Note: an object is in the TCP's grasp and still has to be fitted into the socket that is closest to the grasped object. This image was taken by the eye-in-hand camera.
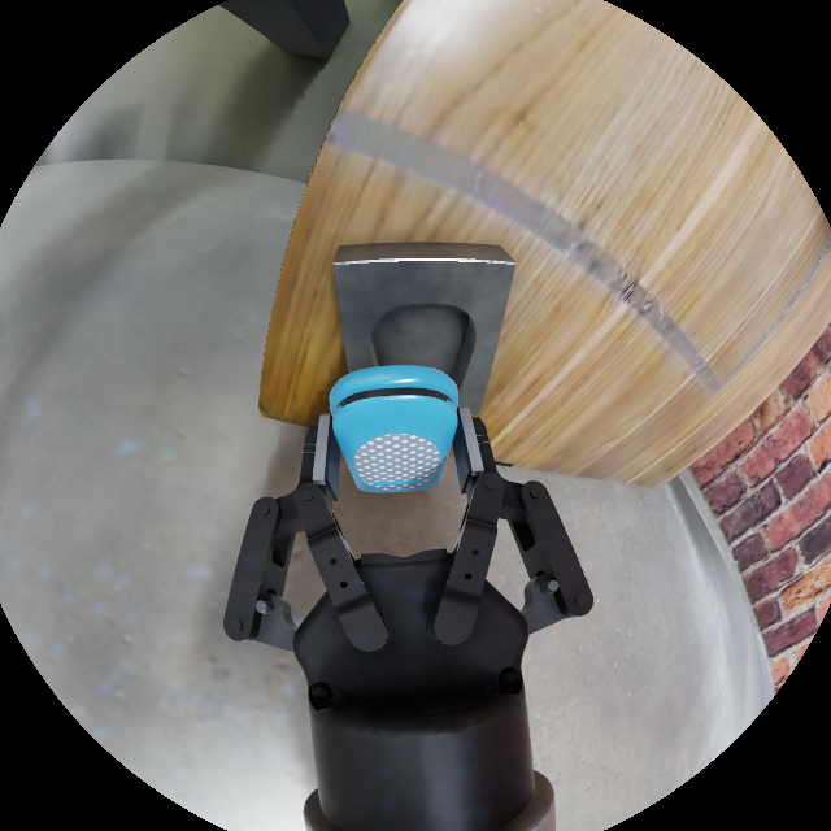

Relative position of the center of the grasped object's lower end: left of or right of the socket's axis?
Left

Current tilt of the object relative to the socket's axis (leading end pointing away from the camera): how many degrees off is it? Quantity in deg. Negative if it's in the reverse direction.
-10

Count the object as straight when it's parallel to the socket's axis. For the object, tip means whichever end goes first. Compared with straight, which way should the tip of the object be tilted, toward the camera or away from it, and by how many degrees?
Away from the camera, 10°

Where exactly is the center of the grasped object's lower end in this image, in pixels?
(394, 411)

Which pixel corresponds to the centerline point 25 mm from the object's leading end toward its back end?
(396, 458)

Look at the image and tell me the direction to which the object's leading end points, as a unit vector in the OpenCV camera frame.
[-0.08, -0.86, 0.50]

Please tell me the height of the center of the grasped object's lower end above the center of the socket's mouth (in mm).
39.0 mm

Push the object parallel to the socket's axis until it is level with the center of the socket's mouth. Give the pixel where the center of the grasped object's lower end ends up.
(390, 360)

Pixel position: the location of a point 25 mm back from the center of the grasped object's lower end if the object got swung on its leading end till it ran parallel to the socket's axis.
(397, 454)
